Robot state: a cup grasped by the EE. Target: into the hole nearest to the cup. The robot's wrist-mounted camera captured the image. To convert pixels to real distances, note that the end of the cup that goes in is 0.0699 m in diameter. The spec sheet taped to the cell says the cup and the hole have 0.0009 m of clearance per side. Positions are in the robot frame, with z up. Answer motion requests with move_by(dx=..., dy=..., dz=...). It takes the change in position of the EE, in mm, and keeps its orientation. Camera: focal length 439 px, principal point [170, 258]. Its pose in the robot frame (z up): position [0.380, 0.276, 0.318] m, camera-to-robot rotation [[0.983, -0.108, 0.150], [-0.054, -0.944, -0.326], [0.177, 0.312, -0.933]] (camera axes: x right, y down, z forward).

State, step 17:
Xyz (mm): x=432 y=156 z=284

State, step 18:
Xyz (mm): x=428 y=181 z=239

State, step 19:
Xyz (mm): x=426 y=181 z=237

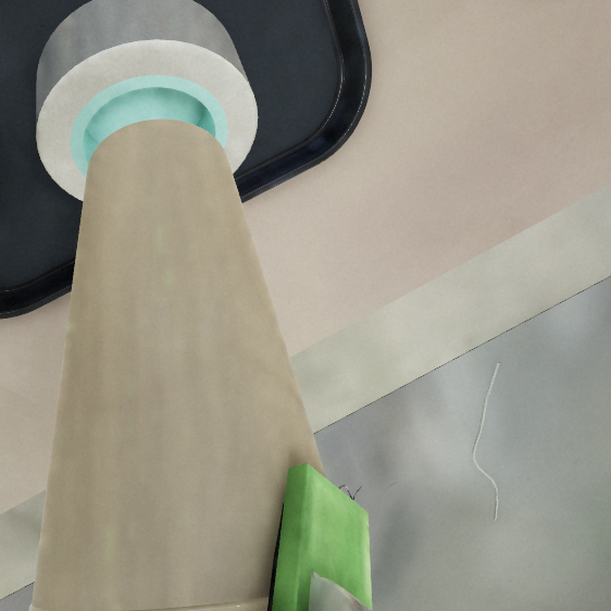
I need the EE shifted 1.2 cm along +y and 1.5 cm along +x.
move_by(dx=15, dy=12, dz=0)
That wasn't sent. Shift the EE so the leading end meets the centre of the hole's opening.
move_by(dx=1, dy=10, dz=-34)
